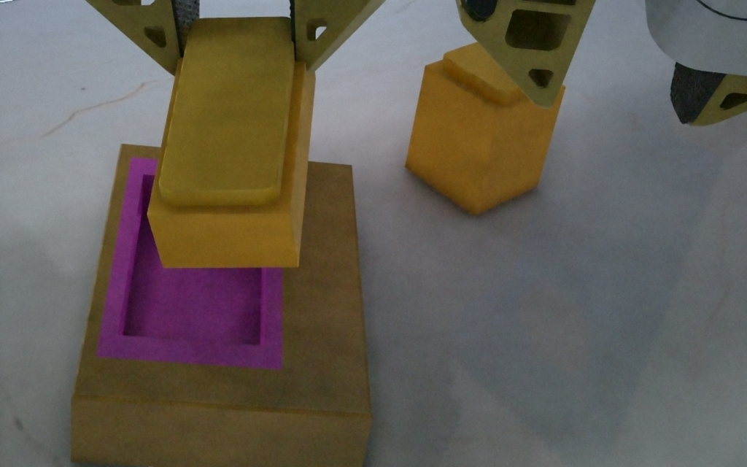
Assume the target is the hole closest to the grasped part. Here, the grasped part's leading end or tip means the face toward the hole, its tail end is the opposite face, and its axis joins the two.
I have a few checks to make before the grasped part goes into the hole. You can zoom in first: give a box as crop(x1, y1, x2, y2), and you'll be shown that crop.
crop(0, 30, 410, 440)
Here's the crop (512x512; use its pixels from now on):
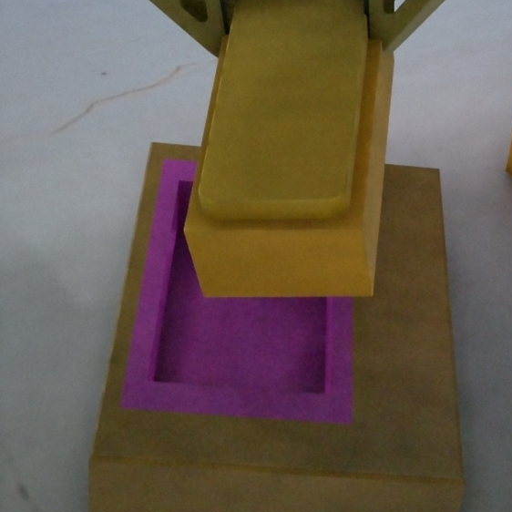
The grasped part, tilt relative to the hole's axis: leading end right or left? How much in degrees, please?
Right, 12 deg
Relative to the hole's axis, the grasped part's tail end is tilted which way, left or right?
Left
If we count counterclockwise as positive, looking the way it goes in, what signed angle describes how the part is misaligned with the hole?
-5°
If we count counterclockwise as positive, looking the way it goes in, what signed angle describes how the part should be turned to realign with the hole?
5°
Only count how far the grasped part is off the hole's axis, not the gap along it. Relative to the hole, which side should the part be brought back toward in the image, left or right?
Left
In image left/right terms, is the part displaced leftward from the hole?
No
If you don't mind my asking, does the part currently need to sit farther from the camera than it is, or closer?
closer
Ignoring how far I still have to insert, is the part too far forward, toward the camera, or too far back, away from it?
It's too far back.
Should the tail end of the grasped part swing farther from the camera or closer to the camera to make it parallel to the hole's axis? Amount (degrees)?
Farther, 13 deg
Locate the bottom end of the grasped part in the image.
(305, 171)
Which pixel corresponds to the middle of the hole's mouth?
(249, 279)
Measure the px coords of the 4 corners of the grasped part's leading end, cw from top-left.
(246, 62), (394, 60), (372, 296), (203, 297)
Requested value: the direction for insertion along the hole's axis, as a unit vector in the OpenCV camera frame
[-0.15, 0.79, 0.59]
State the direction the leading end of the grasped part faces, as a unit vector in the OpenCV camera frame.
[0.05, 0.64, 0.77]
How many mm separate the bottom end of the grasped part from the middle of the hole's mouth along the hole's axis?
26 mm
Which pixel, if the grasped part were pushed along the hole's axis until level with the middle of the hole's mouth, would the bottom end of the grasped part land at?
(294, 274)
